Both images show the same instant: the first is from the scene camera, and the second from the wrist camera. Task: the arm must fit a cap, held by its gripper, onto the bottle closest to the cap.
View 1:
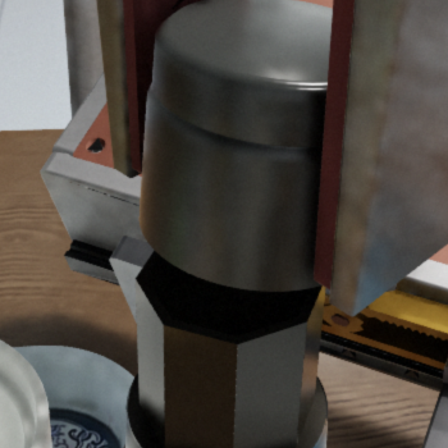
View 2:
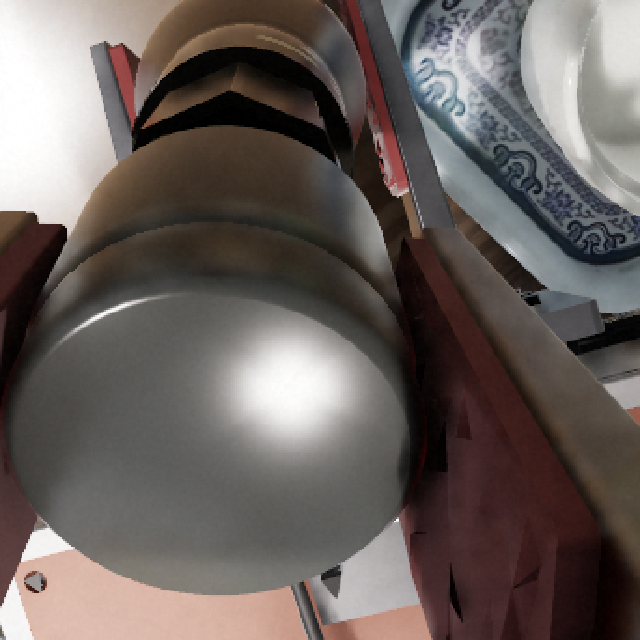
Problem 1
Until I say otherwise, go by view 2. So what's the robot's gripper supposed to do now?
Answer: Swing the cap's back end 7 degrees towards the camera, pivoting on its leading end. Move the cap 4.3 mm towards the camera. Then push it straight on.

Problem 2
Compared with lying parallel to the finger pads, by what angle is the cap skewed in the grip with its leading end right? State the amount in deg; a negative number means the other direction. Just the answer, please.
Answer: 0
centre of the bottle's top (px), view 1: (231, 276)
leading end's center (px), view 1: (255, 222)
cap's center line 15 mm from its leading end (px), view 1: (268, 122)
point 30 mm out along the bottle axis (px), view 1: (237, 82)
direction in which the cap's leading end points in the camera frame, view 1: [-0.11, 0.88, 0.46]
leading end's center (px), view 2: (229, 279)
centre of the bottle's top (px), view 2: (233, 216)
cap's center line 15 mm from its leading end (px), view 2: (221, 366)
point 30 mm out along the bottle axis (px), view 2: (215, 345)
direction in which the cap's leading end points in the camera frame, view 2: [0.00, -0.52, 0.85]
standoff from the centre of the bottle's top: 7.0 mm
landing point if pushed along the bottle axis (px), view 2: (232, 255)
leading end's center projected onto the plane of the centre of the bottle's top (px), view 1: (253, 262)
